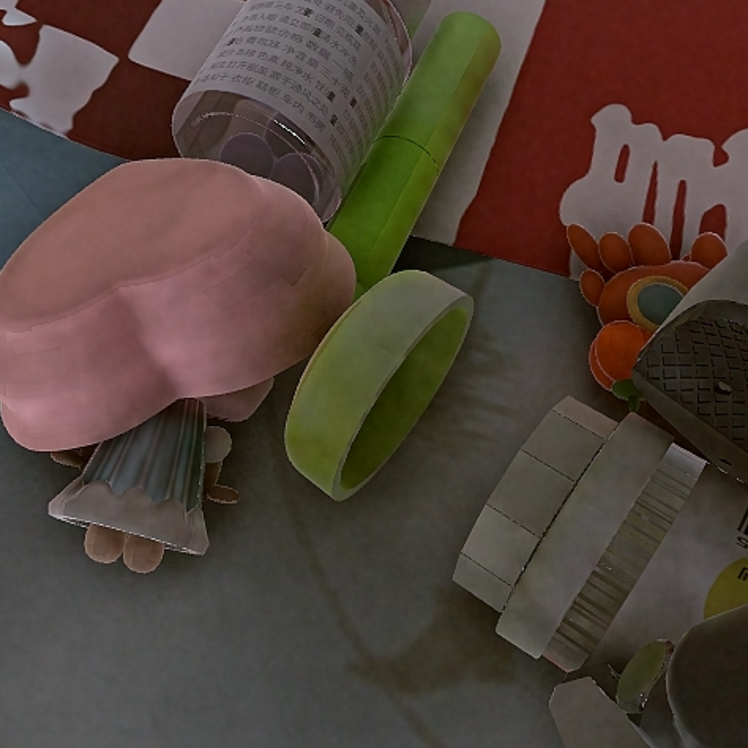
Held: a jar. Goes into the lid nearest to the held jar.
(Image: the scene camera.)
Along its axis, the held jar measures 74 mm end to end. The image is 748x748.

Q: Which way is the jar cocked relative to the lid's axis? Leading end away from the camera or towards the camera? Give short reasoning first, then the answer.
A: If it were straight, the jar would be seen about 88° from end-on
It's seen about 83° from end-on
Its tail end leans 88 - 83 = 5° towards the camera, so its leading end points away from the camera
So: Away
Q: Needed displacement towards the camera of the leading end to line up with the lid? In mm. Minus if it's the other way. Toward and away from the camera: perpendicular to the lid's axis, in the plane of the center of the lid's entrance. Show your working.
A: Leading end at [513, 490], lid at [405, 400]
Gap along the axis ≈ 23.9 mm
Pushed straight in, it lands at [399, 413]
Its miss has a component of 1.7 px away from the camera
Scale that way ≈ 1.12 px/mm
Offset = 1.7 / 1.12 = 1.5 mm
So: 1.5
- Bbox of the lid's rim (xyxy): [341, 307, 466, 489]
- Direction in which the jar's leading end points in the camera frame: [-0.79, -0.49, 0.38]
